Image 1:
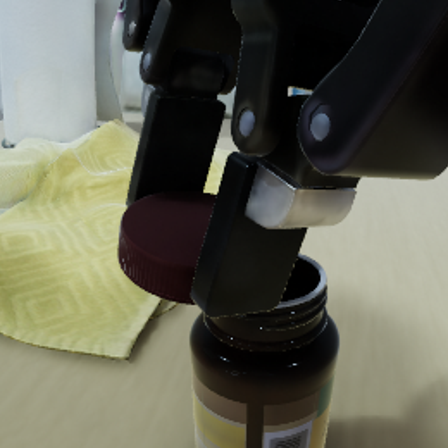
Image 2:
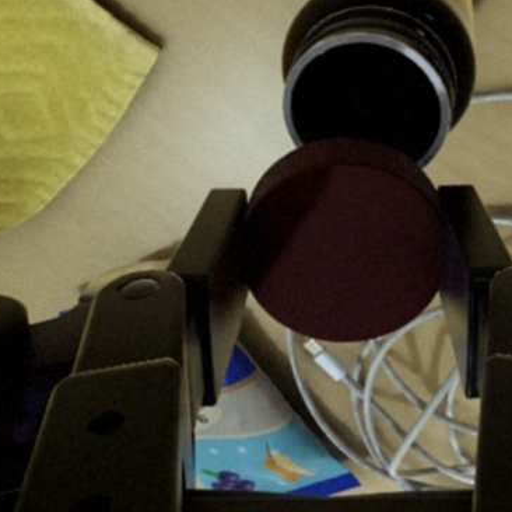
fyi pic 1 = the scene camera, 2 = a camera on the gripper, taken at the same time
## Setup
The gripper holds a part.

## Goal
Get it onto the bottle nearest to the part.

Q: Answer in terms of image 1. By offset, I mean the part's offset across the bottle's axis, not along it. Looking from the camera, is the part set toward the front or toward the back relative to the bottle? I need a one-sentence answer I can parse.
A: It is set toward the front.

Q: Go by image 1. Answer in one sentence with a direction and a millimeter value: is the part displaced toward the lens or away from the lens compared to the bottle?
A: It is displaced 8 mm toward the lens.

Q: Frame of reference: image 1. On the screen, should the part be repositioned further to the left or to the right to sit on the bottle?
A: It should be repositioned further to the right.

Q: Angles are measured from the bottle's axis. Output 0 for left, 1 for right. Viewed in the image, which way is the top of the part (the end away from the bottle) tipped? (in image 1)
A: 1

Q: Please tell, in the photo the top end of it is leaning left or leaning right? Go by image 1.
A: right

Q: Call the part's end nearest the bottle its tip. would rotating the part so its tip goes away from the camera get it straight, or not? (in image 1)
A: no
